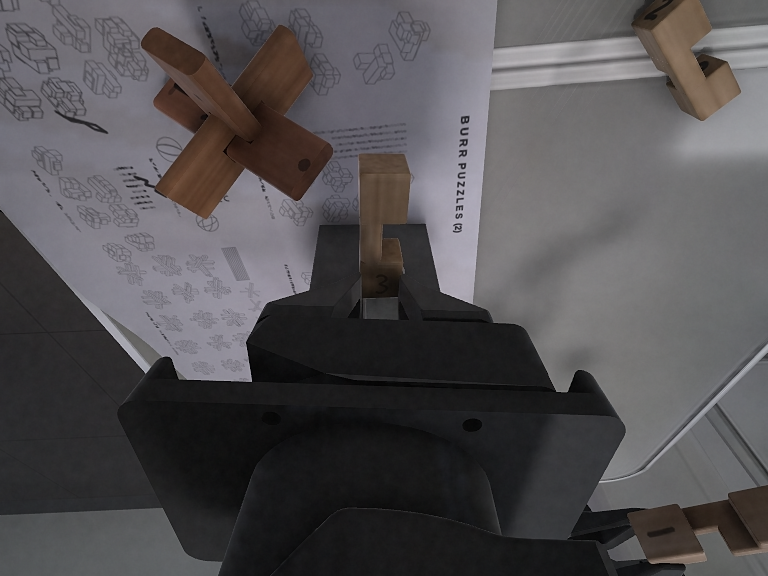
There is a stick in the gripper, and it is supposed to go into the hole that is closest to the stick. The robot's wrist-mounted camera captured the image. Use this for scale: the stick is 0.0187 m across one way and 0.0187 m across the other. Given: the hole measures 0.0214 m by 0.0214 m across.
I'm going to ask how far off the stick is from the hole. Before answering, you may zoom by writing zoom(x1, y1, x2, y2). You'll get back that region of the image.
zoom(240, 140, 500, 400)
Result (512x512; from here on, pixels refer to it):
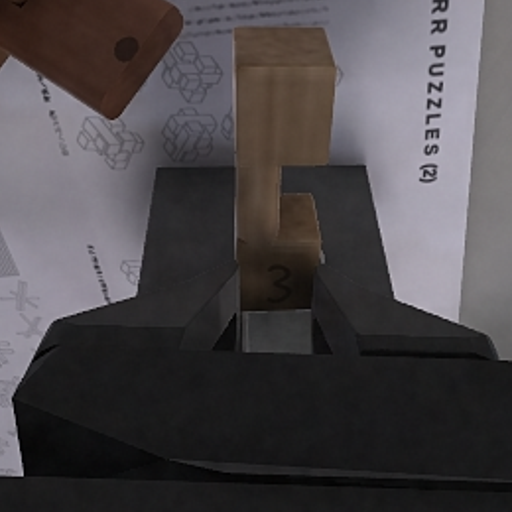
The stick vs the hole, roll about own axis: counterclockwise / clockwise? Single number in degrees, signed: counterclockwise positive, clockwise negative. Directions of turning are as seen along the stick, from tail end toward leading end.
2
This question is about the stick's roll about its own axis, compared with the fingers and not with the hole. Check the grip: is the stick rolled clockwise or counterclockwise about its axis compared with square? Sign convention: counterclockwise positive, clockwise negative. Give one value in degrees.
6
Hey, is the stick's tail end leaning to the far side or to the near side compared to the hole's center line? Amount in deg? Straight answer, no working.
0°
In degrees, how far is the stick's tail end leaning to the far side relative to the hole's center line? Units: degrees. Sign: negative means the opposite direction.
0
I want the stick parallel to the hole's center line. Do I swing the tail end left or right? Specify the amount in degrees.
1° left
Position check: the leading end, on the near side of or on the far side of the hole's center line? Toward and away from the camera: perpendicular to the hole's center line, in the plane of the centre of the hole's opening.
far side
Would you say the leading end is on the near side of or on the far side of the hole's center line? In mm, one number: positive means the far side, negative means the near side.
4.5
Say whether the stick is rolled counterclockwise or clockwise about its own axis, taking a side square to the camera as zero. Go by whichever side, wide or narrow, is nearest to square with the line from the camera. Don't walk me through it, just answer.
counterclockwise
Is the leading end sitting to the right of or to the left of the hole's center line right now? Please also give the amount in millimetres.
3.9 mm left
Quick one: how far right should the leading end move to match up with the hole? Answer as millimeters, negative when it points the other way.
3.9
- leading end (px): (274, 286)
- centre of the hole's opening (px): (288, 341)
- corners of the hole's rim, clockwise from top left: (246, 312), (327, 310), (334, 371), (247, 373)
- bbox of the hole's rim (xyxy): [246, 310, 334, 373]
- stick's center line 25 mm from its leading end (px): (277, 203)
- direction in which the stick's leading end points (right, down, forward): [-0.04, 0.74, 0.67]
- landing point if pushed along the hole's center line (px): (273, 328)
